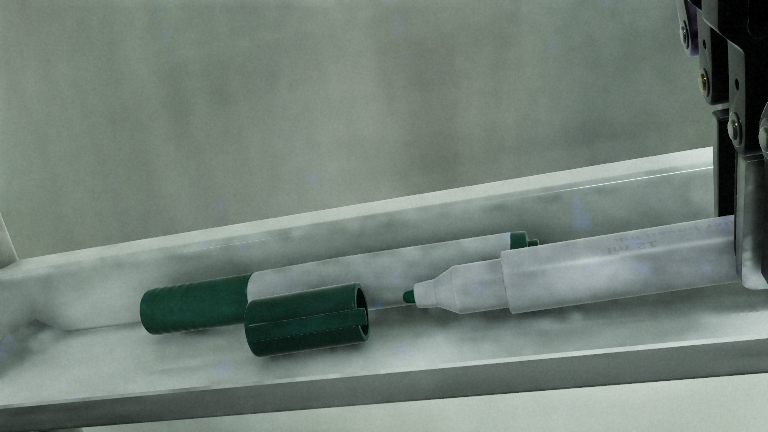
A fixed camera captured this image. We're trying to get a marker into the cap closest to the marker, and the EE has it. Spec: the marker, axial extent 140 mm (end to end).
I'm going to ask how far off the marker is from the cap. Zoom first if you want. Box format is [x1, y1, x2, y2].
[340, 220, 530, 410]
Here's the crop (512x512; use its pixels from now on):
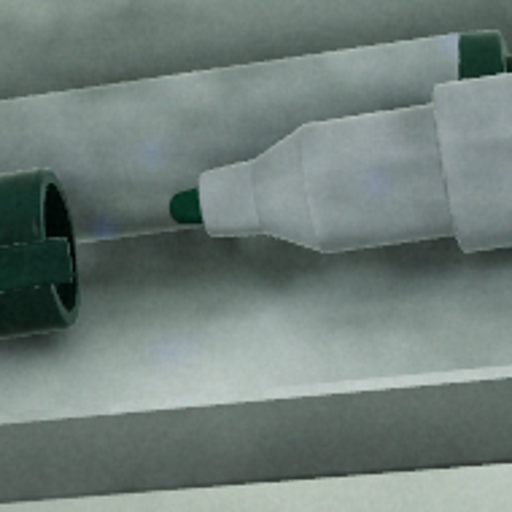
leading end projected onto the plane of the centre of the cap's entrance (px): (60, 227)
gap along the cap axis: 12 mm
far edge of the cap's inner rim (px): (74, 244)
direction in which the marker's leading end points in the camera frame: [-0.95, 0.18, 0.25]
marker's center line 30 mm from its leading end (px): (448, 168)
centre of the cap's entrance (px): (60, 246)
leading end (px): (170, 210)
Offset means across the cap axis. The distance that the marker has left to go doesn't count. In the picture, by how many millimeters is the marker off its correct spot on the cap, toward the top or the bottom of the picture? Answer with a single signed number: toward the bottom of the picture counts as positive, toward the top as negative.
-2 mm
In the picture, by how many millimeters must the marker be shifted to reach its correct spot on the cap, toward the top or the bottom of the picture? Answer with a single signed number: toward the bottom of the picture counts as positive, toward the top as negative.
+2 mm
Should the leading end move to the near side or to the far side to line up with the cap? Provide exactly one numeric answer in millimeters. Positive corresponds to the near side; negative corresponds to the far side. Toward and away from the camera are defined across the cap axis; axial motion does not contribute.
1
